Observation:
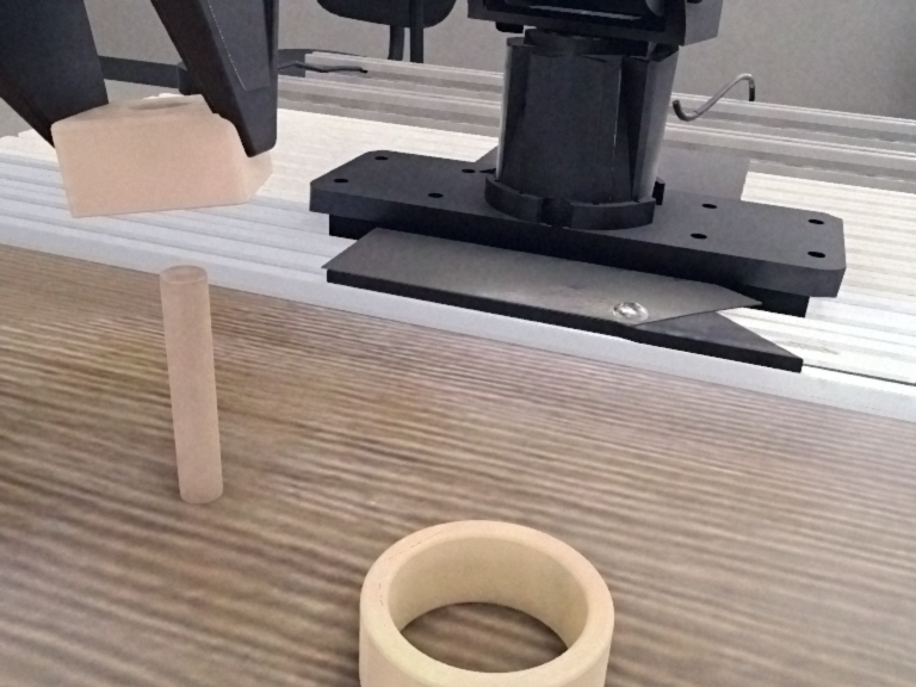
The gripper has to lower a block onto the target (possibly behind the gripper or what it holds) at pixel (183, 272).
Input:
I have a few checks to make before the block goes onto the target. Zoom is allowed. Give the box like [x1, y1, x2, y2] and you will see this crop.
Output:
[10, 70, 330, 390]
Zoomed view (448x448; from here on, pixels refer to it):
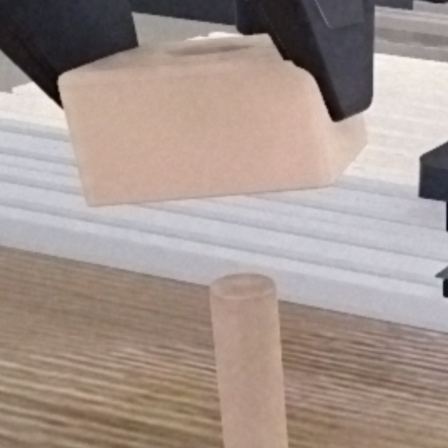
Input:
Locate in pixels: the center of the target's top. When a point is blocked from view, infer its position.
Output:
[242, 283]
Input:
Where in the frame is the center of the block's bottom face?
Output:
[238, 172]
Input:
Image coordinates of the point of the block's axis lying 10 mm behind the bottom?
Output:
[223, 94]
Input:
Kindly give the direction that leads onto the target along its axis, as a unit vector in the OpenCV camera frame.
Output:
[-0.05, 0.90, 0.44]
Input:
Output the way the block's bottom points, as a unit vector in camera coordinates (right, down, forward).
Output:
[0.08, 0.93, 0.37]
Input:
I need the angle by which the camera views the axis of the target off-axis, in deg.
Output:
68 deg
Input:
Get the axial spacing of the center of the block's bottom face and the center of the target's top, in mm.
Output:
14.7 mm
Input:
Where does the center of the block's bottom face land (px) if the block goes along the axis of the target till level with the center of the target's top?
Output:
[246, 278]
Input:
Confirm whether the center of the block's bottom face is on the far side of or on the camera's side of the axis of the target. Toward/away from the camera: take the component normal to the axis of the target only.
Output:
far side
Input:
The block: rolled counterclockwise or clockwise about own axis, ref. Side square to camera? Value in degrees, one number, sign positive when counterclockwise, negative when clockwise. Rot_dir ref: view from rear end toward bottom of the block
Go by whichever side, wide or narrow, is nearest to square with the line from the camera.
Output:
-17
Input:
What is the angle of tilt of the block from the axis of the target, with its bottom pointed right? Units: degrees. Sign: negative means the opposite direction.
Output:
6
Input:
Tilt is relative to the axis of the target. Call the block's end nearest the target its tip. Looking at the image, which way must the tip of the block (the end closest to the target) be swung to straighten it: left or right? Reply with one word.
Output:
left
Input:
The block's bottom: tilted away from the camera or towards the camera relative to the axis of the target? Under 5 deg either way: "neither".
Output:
towards
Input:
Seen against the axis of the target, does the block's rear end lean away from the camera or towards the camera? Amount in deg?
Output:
away, 6 deg
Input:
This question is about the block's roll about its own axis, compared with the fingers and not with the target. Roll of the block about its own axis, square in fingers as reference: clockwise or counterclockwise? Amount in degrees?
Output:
counterclockwise, 10 deg
